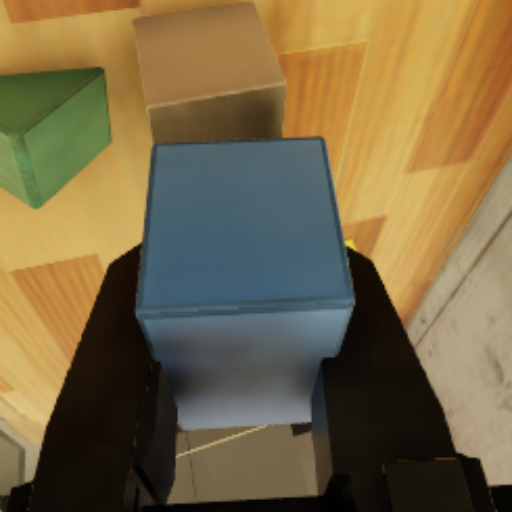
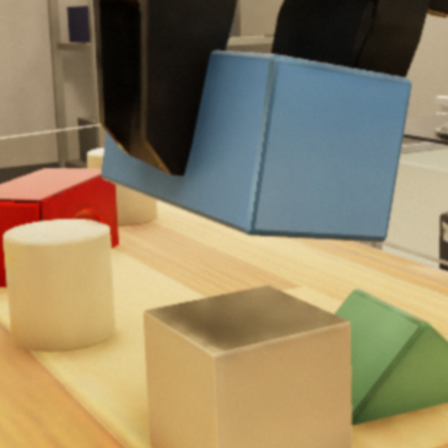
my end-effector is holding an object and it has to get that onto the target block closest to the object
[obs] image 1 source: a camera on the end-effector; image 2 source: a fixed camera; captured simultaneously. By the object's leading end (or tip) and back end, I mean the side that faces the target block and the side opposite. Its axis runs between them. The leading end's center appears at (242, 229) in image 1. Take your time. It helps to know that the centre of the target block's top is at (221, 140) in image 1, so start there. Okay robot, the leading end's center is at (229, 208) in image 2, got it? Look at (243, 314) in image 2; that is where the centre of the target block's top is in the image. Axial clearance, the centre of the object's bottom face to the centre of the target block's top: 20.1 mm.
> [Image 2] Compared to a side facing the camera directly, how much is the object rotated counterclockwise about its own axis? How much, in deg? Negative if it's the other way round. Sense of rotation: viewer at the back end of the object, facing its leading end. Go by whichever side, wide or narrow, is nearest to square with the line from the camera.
31
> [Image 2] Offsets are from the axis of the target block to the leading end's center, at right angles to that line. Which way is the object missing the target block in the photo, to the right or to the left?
It's missing it to the left.
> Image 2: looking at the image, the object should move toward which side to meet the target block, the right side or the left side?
the right side
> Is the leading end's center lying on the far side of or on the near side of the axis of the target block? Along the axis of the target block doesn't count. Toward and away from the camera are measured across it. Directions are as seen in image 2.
Far side
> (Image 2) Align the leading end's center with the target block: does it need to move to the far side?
No
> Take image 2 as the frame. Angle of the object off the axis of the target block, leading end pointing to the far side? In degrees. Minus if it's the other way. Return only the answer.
-5
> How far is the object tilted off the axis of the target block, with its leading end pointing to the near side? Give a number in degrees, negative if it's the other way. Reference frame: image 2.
5
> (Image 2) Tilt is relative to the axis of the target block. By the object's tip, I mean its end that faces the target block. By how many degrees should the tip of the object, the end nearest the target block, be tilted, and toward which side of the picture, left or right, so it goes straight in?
10° to the right
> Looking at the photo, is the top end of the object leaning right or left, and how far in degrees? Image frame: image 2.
Right, 10°
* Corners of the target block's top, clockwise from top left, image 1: (144, 108), (289, 82), (282, 166), (161, 191)
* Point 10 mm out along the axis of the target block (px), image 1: (231, 177)
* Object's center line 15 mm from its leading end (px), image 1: (245, 302)
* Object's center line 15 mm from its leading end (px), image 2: (240, 130)
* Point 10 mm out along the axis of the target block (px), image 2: (242, 264)
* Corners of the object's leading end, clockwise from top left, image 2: (98, 178), (216, 188), (388, 244), (247, 236)
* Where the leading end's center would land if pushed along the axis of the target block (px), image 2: (232, 308)
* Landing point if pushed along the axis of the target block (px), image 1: (221, 152)
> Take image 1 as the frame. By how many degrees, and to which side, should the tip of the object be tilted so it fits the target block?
11° to the left
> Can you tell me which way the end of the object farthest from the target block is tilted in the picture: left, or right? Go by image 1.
Left
